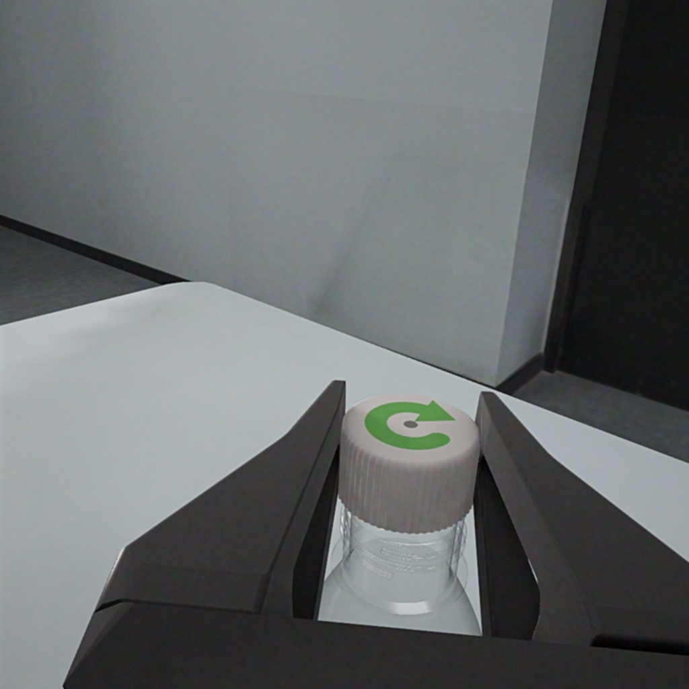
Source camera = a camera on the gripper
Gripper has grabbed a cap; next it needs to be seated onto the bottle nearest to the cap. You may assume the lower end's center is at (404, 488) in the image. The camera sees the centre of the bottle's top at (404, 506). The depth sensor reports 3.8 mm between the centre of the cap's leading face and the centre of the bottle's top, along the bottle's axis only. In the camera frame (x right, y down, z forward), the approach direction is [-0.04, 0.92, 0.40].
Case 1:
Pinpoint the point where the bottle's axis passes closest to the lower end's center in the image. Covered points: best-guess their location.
(405, 492)

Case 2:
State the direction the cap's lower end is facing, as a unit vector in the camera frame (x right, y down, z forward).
[-0.05, 0.91, 0.41]

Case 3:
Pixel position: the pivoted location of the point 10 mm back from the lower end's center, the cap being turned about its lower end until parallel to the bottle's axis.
(407, 451)

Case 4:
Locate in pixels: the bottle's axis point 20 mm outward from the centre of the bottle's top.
(411, 430)

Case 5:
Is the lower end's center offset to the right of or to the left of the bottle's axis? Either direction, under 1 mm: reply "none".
none

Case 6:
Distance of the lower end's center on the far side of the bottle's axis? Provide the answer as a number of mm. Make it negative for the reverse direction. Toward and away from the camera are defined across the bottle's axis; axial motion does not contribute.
2

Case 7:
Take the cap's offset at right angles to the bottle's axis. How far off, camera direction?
2 mm too far from the camera.

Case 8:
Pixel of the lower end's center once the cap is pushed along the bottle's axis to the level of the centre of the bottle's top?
(403, 501)

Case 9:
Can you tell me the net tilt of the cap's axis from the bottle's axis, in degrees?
1
